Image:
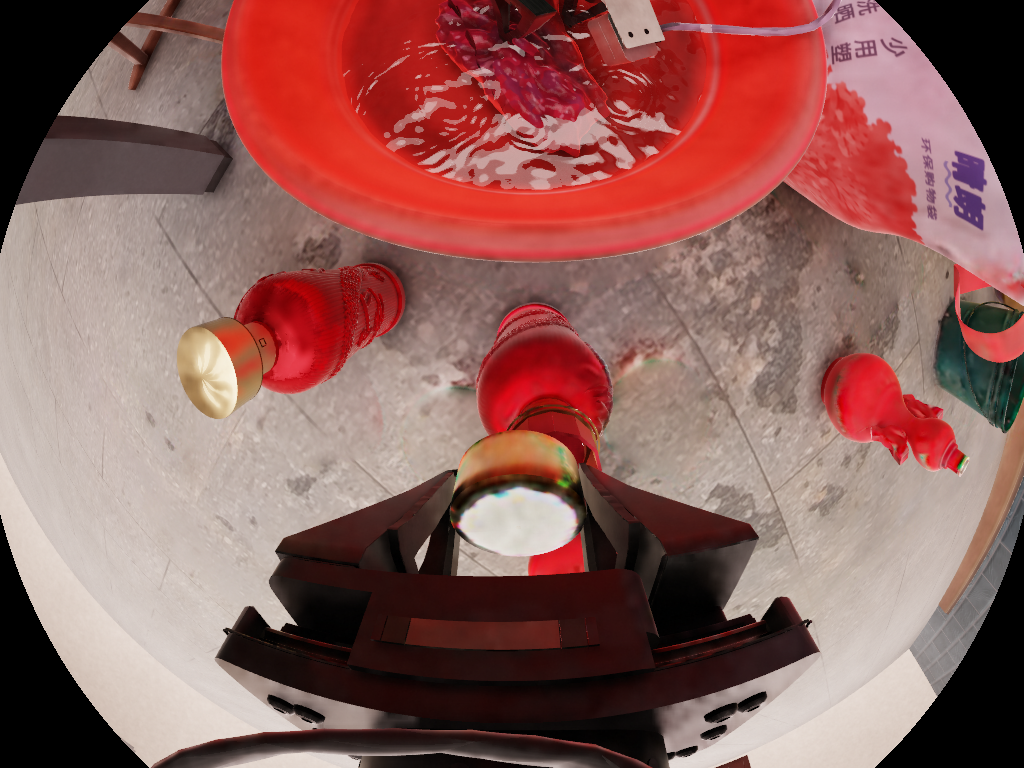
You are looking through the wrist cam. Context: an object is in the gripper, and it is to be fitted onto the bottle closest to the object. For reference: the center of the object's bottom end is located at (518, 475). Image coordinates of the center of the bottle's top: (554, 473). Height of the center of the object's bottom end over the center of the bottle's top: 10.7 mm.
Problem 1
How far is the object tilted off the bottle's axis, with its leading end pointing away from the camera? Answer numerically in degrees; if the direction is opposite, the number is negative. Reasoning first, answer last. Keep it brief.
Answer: Leading end at (518, 475)
20 mm back along its center line: (518, 516)
If it were straight, that would be at (517, 509)
The difference has a component of 7.7 px away from the camera
At about 2.18 px/mm, that's 7.7 / 2.18 = 3.5 mm
Its rear end leans asin(3.5 / 20) = 10° that way, so its leading end points towards the camera
Final answer: -10

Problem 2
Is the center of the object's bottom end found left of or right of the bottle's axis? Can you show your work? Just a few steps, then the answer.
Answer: Leading end at (518, 475), bottle at (554, 473)
Gap along the axis ≈ 10.7 mm
Pushed straight on, it lands at (518, 460)
Its miss has a component of 35.0 px left
Scale that way ≈ 2.44 px/mm
Offset = 35.0 / 2.44 = 14.3 mm
Final answer: Left

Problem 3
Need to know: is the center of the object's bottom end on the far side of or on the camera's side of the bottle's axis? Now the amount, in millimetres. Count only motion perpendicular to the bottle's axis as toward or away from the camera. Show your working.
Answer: Leading end at (518, 475), bottle at (554, 473)
Gap along the axis ≈ 10.7 mm
Pushed straight on, it lands at (518, 460)
Its miss has a component of 15.6 px towards the camera
Scale that way ≈ 2.0 px/mm
Offset = 15.6 / 2.0 = 7.8 mm
Final answer: Camera's side, 7.8 mm
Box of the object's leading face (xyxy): [458, 429, 577, 512]
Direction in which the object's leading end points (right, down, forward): [0.00, -0.52, 0.85]
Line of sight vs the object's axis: 46°
